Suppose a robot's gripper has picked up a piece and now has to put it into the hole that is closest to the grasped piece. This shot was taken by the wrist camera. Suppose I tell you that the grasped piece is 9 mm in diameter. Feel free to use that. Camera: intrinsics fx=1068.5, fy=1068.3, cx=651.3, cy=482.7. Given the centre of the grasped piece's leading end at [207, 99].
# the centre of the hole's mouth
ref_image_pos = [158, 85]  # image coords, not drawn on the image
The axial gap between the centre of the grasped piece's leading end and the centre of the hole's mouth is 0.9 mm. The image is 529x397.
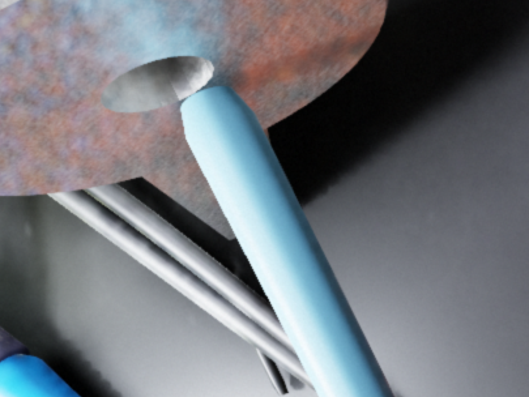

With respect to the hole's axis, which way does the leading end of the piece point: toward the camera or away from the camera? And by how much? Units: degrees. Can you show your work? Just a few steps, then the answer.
Leading end at [207, 99]
30 mm back along its center line: [317, 317]
If it were straight, that would be at [314, 318]
The difference has a component of 0.0 px toward the camera
At about 1.28 px/mm, that's 0.0 / 1.28 = 0.0 mm
Its rear end leans asin(0.0 / 30) = 0° that way
So: 0°

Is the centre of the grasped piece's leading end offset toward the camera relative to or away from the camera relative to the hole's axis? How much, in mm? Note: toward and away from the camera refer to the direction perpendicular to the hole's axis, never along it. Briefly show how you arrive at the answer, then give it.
Leading end at [207, 99], hole at [158, 85]
Gap along the axis ≈ 0.9 mm
Pushed straight in, it lands at [204, 93]
Its miss has a component of 23.0 px away from the camera
Scale that way ≈ 3.3 px/mm
Offset = 23.0 / 3.3 = 7.0 mm
So: Away, 7.0 mm

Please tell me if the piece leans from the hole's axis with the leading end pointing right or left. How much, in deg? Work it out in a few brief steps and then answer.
Leading end at [207, 99]
30 mm back along its center line: [317, 317]
If it were straight, that would be at [314, 318]
The difference has a component of 3.5 px right
At about 7.95 px/mm, that's 3.5 / 7.95 = 0.4 mm
Its rear end leans asin(0.4 / 30) = 1° that way, so its leading end points left
So: Left, 1°
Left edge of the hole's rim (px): [102, 104]
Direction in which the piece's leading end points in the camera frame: [-0.43, -0.90, -0.10]
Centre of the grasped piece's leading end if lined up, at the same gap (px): [161, 92]
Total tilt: 1°
